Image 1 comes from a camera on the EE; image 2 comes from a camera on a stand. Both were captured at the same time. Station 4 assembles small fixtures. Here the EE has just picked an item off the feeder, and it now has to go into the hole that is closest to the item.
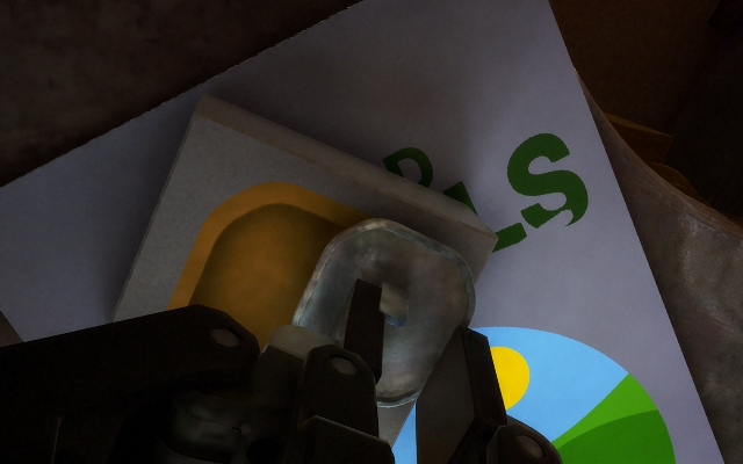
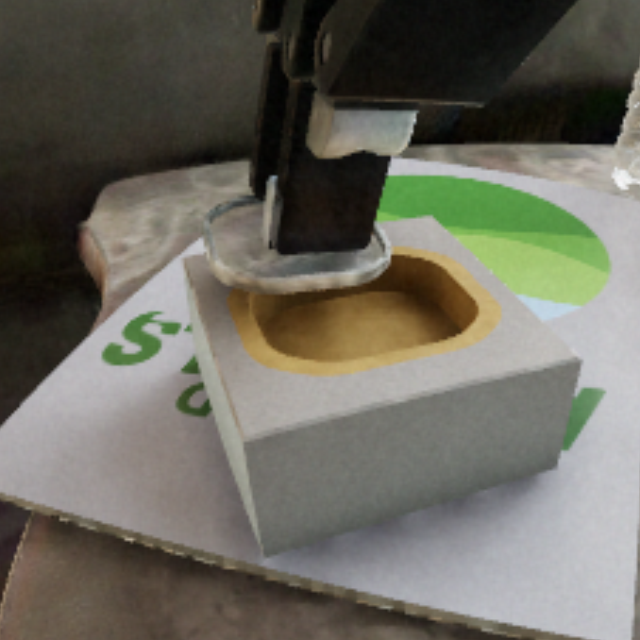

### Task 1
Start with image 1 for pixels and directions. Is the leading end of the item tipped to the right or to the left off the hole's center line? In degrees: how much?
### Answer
12° right
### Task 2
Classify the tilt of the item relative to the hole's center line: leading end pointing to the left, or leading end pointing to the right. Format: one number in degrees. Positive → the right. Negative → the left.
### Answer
12
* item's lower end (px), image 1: x=382, y=312
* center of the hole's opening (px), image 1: x=285, y=310
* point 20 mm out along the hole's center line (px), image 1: x=289, y=349
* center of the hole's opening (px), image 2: x=362, y=300
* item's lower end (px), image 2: x=294, y=244
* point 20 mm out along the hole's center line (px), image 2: x=364, y=211
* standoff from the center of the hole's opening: 6 mm
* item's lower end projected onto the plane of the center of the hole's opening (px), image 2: x=295, y=270
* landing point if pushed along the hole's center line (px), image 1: x=378, y=301
